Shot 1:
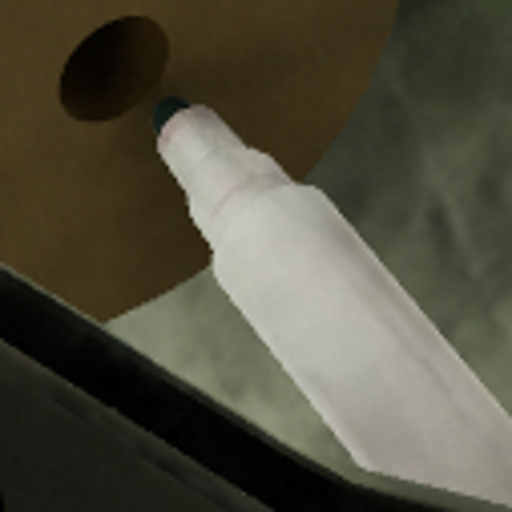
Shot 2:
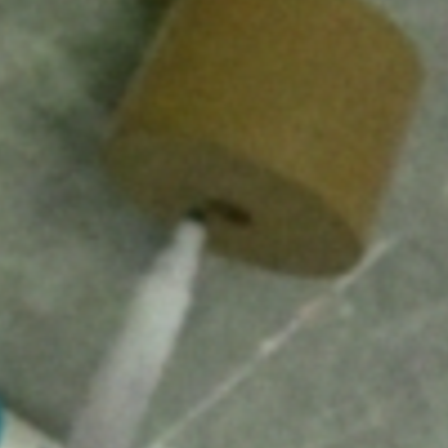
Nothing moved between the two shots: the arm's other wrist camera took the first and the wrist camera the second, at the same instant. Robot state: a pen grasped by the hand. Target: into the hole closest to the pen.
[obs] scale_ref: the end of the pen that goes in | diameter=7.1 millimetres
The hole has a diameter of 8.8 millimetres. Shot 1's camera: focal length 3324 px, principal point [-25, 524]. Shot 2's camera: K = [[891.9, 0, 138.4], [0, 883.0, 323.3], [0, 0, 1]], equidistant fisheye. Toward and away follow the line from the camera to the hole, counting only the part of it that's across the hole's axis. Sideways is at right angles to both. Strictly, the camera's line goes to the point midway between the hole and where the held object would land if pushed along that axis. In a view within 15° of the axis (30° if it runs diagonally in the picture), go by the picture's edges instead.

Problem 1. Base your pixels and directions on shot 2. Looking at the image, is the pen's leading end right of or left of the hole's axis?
Left
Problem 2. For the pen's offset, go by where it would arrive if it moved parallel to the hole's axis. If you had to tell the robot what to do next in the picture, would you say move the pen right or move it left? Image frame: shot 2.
I'd say move it right.
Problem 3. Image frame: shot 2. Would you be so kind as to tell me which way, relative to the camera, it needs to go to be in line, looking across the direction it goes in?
Toward the camera
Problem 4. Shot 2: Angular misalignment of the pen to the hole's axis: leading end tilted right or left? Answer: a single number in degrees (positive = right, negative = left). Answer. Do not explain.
-1
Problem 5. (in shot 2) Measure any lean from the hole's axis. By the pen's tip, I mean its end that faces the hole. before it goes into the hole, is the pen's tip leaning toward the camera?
no
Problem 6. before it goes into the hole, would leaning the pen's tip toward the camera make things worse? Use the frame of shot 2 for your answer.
no
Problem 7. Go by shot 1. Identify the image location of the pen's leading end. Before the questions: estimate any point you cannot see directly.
[163, 104]
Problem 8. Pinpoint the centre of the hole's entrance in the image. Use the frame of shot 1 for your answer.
[114, 70]
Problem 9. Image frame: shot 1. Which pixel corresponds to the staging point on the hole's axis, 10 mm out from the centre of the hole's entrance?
[188, 153]
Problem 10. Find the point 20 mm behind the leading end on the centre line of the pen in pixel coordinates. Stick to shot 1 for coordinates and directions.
[302, 277]
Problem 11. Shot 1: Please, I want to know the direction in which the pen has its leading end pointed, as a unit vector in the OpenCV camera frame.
[-0.43, -0.65, 0.62]
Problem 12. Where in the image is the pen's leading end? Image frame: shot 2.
[200, 210]
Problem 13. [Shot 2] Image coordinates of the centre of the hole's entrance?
[228, 212]
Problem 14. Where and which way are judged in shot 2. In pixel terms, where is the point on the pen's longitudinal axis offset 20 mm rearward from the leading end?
[156, 310]
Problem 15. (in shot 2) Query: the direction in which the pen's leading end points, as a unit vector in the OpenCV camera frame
[0.39, -0.88, 0.27]
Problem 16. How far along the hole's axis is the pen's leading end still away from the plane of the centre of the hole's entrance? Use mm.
0 mm
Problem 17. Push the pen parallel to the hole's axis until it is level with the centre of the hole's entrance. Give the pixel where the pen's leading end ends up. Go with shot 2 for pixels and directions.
[201, 208]
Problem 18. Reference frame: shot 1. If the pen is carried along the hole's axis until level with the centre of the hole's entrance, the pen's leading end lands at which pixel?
[160, 100]
